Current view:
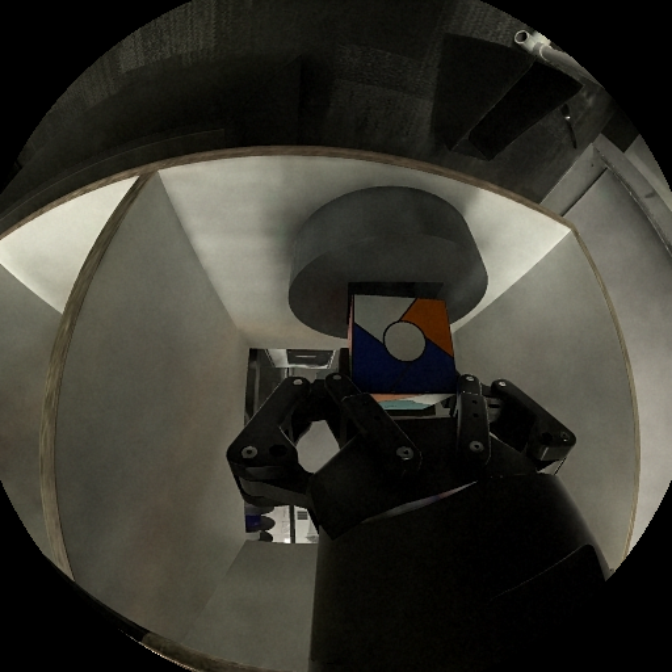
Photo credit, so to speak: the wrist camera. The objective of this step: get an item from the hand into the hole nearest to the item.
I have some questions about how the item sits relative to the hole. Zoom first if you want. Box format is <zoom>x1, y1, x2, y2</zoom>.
<zoom>300, 230, 480, 410</zoom>
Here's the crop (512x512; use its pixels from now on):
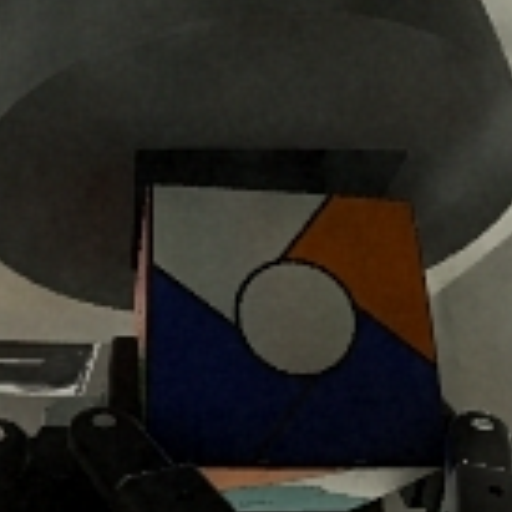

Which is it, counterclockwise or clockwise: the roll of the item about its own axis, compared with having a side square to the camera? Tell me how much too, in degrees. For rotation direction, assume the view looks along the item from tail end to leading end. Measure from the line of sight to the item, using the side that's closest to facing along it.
clockwise, 13 deg

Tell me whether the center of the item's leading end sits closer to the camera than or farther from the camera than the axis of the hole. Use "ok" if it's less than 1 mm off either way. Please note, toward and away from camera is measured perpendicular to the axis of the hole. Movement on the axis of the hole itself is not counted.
farther

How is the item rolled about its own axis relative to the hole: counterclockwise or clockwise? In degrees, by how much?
clockwise, 2 deg

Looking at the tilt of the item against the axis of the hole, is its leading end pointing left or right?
right

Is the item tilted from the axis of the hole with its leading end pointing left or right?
right

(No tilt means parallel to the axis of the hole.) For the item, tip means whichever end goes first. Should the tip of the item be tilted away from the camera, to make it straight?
No

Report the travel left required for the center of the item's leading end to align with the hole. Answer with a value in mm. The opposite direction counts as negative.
-0.2

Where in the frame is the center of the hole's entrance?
[255, 216]

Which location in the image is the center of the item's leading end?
[259, 254]

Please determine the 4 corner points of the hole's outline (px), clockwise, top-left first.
[135, 148], [410, 150], [338, 266], [131, 270]

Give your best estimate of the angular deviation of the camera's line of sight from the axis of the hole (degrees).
62 deg

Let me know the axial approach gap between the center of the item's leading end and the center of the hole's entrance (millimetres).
8.4 mm

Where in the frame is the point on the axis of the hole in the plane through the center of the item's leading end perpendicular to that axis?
[259, 248]

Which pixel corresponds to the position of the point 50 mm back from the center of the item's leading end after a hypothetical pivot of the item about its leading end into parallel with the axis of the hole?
[279, 462]

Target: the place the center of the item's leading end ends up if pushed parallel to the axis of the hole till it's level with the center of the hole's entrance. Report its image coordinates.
[255, 223]
